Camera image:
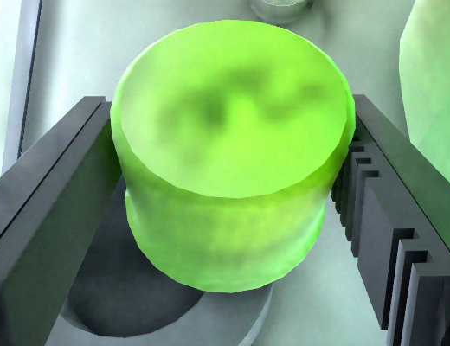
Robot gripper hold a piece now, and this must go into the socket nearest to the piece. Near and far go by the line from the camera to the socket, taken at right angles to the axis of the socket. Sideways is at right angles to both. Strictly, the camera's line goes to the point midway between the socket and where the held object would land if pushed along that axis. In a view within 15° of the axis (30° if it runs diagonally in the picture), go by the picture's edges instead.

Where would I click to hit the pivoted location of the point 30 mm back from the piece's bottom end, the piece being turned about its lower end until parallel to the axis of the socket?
(215, 127)
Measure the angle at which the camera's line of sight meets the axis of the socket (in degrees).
20 degrees
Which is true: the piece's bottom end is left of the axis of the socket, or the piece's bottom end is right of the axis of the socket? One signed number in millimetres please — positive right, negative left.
20.2
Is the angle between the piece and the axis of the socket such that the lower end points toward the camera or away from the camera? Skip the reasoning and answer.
toward
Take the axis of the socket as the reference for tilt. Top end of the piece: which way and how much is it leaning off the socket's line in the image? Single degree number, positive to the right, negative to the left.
4°
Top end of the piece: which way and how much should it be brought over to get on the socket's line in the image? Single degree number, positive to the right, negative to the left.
-4°
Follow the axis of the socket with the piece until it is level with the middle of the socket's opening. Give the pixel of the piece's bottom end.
(227, 209)
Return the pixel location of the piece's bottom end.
(225, 199)
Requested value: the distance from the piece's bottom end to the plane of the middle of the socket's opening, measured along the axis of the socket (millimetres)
5.7 mm
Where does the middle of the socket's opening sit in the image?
(126, 237)
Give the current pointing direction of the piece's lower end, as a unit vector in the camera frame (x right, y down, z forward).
[0.00, 0.50, 0.87]
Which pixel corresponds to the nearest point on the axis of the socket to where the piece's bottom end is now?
(119, 229)
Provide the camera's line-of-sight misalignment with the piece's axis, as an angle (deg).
27 degrees
